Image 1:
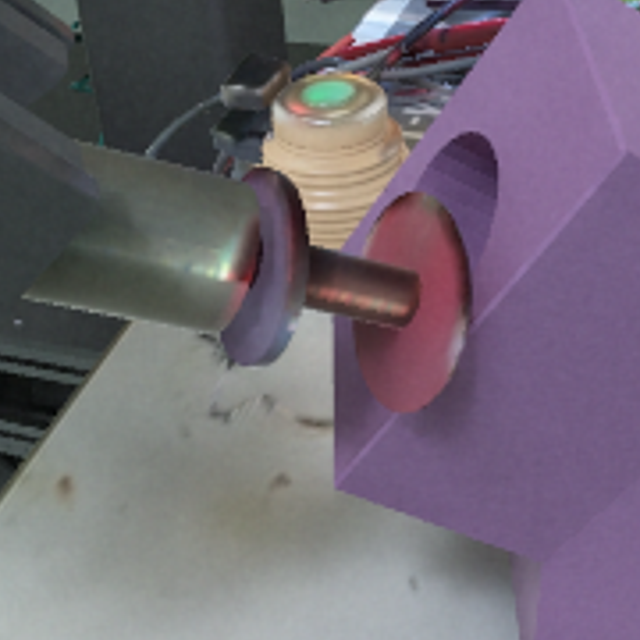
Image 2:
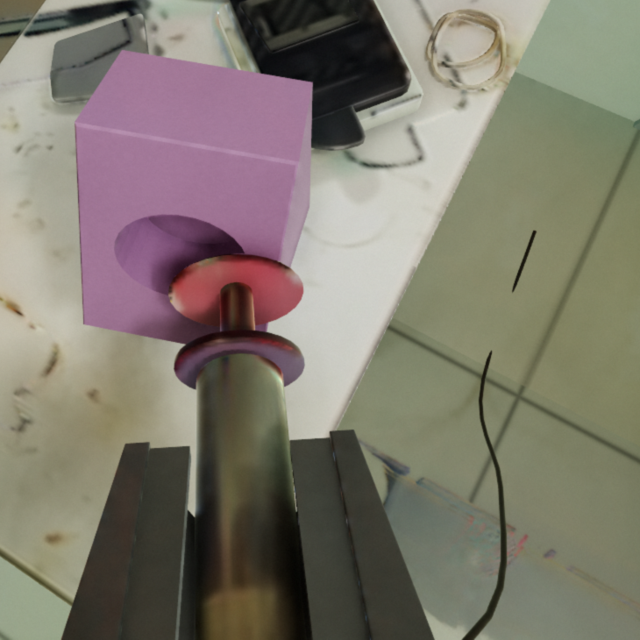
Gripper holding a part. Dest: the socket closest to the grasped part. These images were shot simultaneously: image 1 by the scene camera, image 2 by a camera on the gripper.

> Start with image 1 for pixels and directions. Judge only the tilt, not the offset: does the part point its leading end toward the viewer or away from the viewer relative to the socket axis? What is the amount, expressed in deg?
Away, 8°
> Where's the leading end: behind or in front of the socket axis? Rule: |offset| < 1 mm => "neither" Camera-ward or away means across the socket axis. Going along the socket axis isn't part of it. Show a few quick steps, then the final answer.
Image 1: leading end at [419, 302], socket at [441, 225]
Image 2: leading end at [235, 286], socket at [180, 258]
Let g be the gap along the axis, d the offset away from image 1's camera, and s the offset downward in image 1
s ≈ 11.0 mm
In image 1 it looks -1.7 mm out along the axis: 0.92 g + 0.38 d - 0.01 s = -1.7
In image 2 it looks 15.6 mm across the axis (right is positive): -0.72 d + 0.69 s = 15.6
Solving: g = 2.9 mm, d = -11.1 mm
Final answer: In front
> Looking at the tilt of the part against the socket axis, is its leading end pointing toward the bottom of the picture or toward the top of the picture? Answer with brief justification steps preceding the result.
Leading end at [419, 302]
30 mm back along its center line: [215, 255]
If it were straight, that would be at [219, 215]
The difference has a component of 36.1 px toward the bottom of the picture
At about 7.94 px/mm, that's 36.1 / 7.94 = 4.5 mm
Its back end leans asin(4.5 / 30) = 9° that way, so its leading end points toward the top of the picture
Final answer: Up
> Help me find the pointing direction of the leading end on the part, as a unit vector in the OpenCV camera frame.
[0.89, 0.16, 0.42]
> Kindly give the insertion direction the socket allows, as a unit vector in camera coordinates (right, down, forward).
[0.88, 0.34, 0.32]
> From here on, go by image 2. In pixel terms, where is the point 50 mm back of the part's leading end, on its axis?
[243, 468]
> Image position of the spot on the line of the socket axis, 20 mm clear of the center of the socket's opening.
[161, 314]
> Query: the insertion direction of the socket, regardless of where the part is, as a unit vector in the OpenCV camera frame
[0.16, -0.61, 0.78]
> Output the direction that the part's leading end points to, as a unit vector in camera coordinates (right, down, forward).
[-0.03, -0.67, 0.74]
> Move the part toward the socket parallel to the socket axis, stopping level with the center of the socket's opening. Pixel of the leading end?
[237, 278]
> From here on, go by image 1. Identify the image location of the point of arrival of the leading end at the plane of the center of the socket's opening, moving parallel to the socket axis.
[437, 310]
